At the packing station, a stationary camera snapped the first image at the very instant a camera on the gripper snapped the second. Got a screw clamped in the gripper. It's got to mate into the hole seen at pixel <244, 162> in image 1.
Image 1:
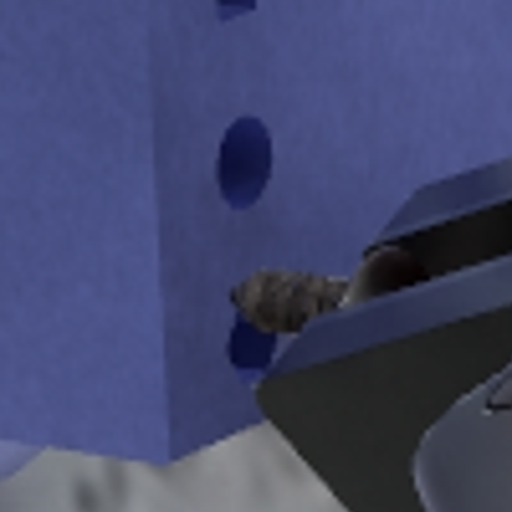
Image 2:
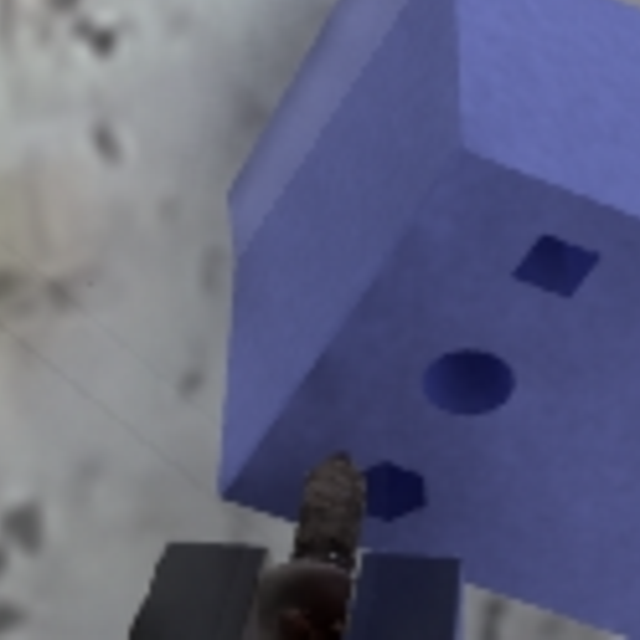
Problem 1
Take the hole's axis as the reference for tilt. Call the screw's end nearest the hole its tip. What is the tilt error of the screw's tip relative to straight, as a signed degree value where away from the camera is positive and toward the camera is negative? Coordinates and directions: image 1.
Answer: +9°

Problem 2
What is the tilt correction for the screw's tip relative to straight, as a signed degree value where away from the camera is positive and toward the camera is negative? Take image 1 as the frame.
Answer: -9°

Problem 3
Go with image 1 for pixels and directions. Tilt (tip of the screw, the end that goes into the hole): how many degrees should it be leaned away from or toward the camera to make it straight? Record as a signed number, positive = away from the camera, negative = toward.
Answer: -9°

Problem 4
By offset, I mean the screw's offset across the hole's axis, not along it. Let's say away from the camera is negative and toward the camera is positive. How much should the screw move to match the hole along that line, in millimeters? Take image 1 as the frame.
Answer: -3.5 mm

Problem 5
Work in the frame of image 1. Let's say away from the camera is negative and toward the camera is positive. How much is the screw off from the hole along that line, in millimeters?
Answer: +3.5 mm

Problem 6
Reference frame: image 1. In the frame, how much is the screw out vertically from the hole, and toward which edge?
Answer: 9.0 mm, toward the bottom edge

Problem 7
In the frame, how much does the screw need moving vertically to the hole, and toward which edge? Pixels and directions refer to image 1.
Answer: 9.0 mm, toward the top edge
